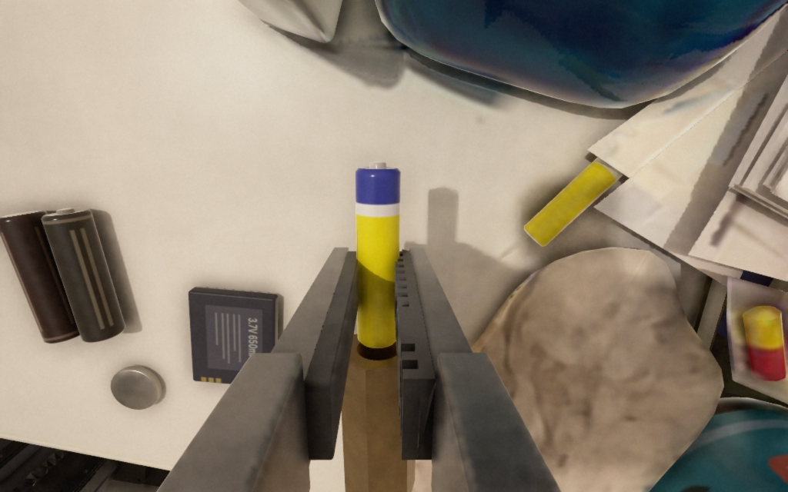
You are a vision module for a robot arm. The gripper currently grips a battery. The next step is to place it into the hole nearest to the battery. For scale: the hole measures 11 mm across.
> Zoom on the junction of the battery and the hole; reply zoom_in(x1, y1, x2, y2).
zoom_in(270, 150, 490, 370)
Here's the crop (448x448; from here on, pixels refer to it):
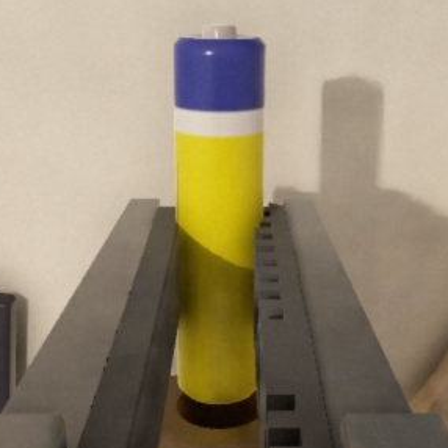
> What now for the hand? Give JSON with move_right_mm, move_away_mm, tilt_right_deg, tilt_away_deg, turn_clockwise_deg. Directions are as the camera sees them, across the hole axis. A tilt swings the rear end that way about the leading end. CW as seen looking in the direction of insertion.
{"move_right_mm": 0.2, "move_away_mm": -2.0, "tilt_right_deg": -1, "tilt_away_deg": -1, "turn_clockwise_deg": 0}
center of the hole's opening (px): (221, 403)
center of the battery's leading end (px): (219, 387)
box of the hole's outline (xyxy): [176, 381, 265, 428]
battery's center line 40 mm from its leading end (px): (219, 63)
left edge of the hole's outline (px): (176, 405)
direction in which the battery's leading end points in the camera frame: [-0.01, 0.97, 0.26]
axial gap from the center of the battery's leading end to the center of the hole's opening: 1.2 mm
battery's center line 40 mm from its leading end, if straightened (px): (213, 64)
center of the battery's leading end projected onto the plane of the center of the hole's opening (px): (219, 395)
